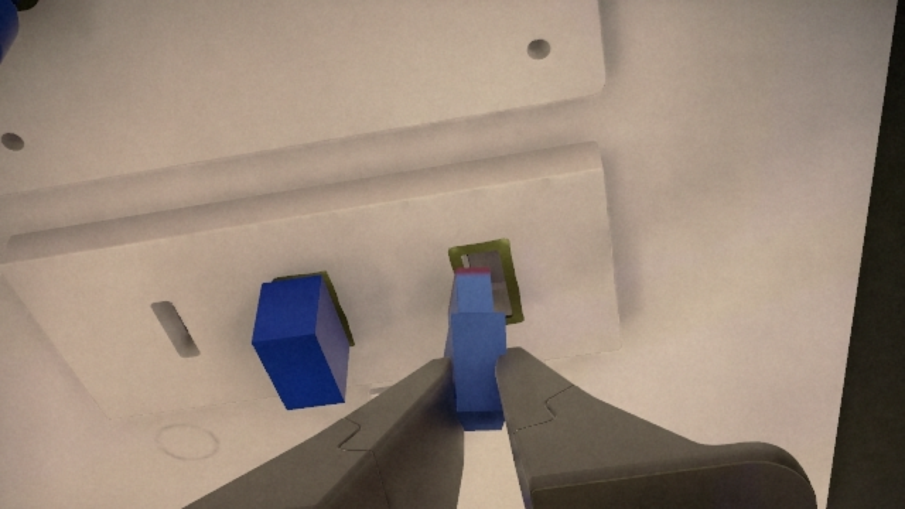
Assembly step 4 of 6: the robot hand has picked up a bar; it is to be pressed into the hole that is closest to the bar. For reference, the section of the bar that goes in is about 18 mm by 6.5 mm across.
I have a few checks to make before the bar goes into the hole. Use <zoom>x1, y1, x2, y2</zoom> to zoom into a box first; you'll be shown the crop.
<zoom>270, 150, 600, 480</zoom>
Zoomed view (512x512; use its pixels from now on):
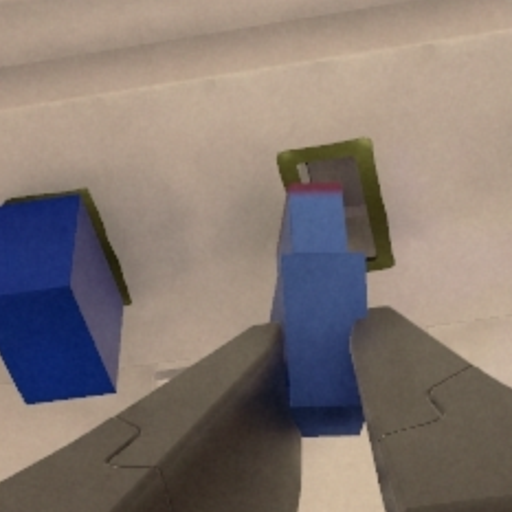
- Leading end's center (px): (306, 219)
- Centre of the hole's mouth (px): (338, 213)
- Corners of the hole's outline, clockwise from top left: (295, 163), (355, 154), (378, 260), (322, 268)
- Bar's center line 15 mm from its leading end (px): (317, 332)
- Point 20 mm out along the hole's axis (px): (345, 335)
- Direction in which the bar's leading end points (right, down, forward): [-0.07, -0.86, 0.51]
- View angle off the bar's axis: 61.7°
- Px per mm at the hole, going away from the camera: 5.5
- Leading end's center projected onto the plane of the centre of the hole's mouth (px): (305, 191)
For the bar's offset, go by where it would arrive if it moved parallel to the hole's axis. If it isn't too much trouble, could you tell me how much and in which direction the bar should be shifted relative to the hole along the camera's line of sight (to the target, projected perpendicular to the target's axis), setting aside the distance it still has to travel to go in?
4.3 mm away from the camera
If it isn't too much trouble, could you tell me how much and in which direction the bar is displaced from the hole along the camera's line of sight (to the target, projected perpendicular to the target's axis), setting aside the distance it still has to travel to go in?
4.3 mm toward the camera
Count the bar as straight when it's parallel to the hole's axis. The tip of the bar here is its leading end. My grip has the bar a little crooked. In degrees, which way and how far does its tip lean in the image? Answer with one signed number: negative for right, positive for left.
2.4°
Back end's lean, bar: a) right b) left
a
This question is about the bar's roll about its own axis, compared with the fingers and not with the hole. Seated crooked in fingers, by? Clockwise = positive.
+15.8°
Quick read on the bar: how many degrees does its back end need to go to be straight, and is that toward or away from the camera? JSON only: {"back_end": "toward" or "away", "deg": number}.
{"back_end": "toward", "deg": 15.9}
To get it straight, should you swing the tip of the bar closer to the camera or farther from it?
farther
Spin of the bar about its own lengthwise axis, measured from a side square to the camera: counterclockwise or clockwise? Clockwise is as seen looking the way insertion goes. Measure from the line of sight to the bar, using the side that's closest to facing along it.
Clockwise
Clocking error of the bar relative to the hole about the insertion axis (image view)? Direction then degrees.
CW 15.2 deg
